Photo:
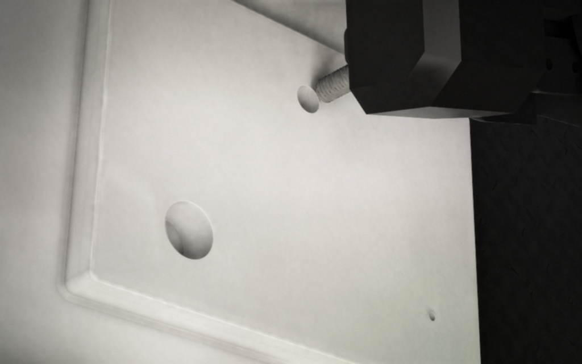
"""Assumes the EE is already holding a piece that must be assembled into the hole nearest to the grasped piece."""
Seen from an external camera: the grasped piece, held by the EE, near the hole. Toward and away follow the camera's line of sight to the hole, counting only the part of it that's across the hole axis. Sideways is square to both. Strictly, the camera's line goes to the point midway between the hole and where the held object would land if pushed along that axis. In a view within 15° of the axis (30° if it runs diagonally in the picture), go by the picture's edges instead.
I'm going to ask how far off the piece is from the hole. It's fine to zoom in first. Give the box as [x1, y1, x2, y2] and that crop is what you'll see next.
[270, 50, 370, 150]
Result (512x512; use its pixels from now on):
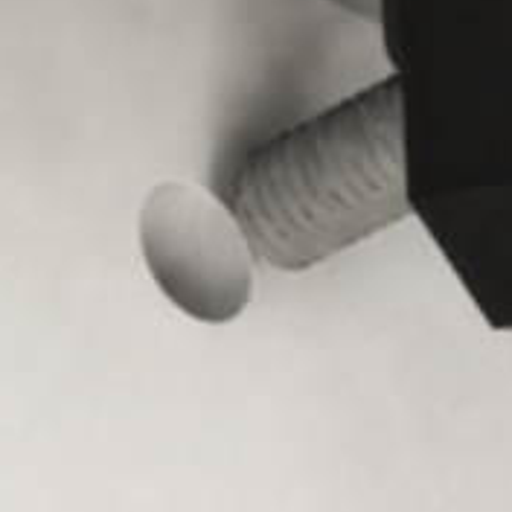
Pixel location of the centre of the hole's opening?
[197, 250]
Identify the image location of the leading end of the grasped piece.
[275, 210]
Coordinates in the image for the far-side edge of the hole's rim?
[239, 227]
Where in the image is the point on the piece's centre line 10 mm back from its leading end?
[393, 149]
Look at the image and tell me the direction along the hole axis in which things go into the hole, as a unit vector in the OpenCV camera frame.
[-0.66, 0.33, 0.67]
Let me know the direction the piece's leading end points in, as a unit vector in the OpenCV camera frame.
[-0.70, 0.33, 0.64]
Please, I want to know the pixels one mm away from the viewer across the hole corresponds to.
10.7
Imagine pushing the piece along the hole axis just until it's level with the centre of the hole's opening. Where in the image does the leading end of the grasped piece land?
[248, 225]
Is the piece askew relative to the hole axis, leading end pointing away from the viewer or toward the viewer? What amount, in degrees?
Toward, 3°
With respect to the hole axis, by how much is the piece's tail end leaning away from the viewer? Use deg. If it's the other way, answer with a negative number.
3
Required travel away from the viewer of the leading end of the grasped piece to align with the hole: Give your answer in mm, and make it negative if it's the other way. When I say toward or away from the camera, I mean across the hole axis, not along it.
-5
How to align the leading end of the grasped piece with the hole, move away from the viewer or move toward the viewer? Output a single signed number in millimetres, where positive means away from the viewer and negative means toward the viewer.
-5
